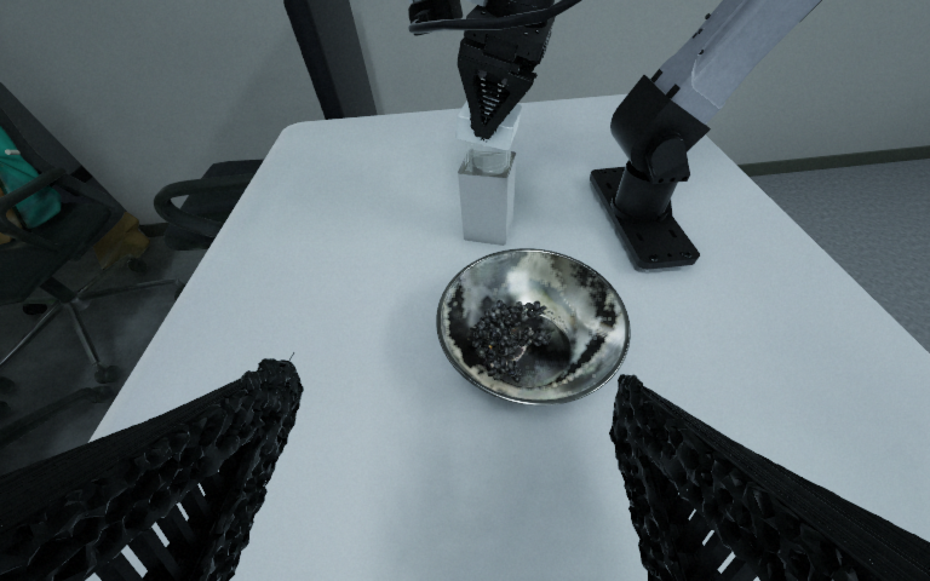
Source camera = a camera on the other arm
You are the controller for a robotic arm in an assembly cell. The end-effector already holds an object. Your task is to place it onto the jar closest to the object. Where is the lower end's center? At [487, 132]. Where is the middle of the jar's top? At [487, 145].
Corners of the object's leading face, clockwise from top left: [468, 115], [518, 126], [508, 151], [454, 138]
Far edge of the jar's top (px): [487, 134]
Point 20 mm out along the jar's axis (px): [487, 127]
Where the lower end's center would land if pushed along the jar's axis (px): [487, 143]
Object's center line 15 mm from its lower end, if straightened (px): [487, 118]

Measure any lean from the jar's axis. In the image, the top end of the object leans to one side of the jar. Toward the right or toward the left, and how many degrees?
Toward the right, 9°

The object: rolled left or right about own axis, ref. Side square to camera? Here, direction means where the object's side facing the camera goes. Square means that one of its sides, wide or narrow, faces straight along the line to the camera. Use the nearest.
Left

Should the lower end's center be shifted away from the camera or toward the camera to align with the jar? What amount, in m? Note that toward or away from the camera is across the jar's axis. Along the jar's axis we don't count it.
Can't tell exactly from this view: somewhere between 0.0070 m toward and 0.0050 m away. A closer look or another angle would help.
